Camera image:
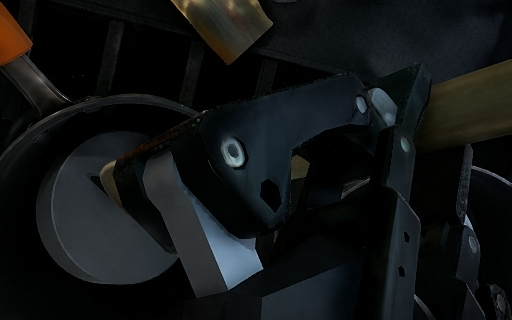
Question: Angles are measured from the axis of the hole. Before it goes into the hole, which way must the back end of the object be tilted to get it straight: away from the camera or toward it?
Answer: The back end must be tilted 5° toward the camera.

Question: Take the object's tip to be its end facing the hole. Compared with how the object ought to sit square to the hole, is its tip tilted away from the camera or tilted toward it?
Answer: Toward it

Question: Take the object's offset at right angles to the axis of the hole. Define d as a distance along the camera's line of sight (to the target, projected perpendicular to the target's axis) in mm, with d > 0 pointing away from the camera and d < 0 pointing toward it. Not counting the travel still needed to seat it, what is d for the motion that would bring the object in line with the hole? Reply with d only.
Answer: 5
